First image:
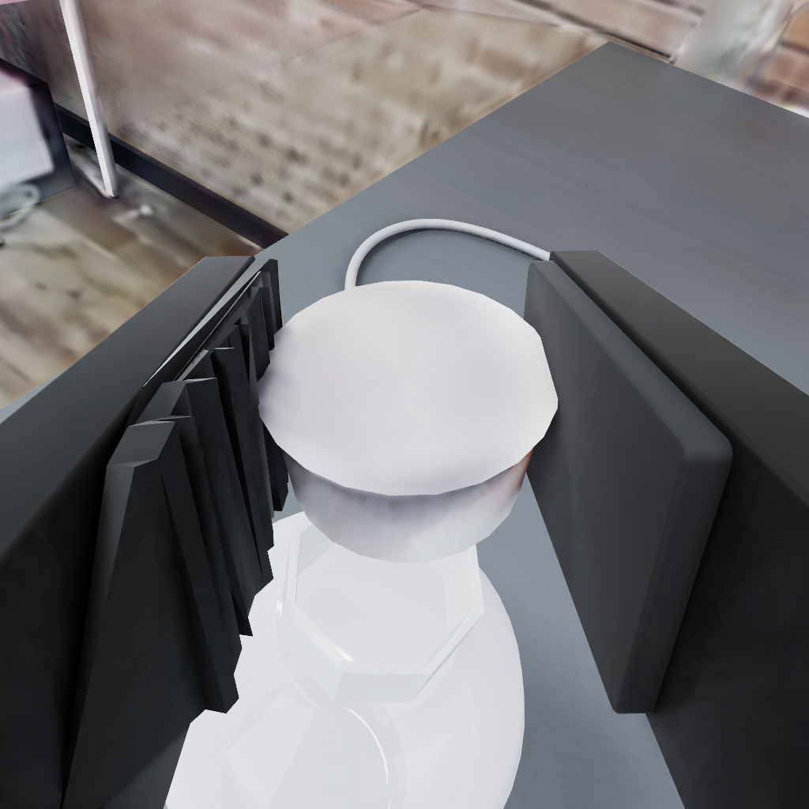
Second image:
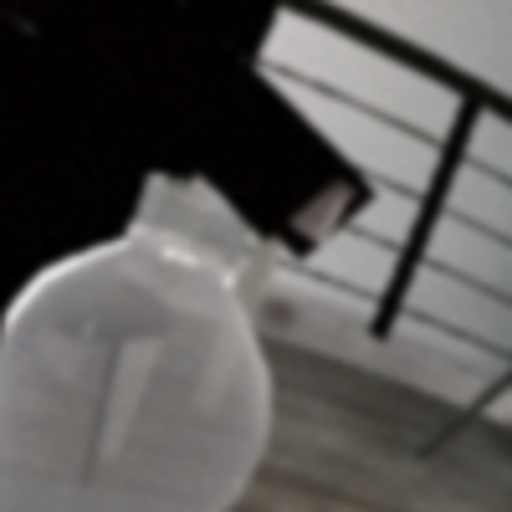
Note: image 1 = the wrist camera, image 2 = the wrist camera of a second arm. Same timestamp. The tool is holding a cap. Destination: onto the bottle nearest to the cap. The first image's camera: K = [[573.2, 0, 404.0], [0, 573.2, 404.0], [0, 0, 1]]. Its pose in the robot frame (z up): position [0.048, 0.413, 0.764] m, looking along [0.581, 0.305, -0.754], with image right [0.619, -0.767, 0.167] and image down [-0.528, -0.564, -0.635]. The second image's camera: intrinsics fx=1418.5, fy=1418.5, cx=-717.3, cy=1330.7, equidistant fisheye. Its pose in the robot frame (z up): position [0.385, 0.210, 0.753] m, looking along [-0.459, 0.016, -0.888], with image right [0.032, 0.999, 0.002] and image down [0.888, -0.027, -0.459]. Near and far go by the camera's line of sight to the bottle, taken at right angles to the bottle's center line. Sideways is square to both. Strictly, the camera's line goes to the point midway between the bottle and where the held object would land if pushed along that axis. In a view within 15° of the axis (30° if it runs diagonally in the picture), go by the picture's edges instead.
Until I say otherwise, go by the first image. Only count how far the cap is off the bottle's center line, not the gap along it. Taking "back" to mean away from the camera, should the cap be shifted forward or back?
forward
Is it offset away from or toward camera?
Away
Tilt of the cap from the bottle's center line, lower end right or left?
right
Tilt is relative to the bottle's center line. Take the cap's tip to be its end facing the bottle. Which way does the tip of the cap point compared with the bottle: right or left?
Right
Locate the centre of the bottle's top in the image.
(385, 569)
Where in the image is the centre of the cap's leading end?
(406, 456)
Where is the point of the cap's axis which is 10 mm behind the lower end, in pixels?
(406, 407)
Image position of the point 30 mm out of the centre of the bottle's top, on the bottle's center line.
(434, 424)
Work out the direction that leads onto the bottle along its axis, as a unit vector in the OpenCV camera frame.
[-0.17, 0.63, 0.75]
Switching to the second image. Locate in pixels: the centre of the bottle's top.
(202, 197)
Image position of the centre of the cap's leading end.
(261, 208)
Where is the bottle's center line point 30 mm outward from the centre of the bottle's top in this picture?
(238, 88)
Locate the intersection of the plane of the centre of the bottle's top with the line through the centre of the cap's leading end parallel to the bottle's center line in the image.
(255, 225)
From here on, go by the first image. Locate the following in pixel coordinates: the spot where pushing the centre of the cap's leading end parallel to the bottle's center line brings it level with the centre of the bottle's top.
(401, 475)
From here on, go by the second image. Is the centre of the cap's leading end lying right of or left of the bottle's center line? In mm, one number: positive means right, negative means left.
13.3
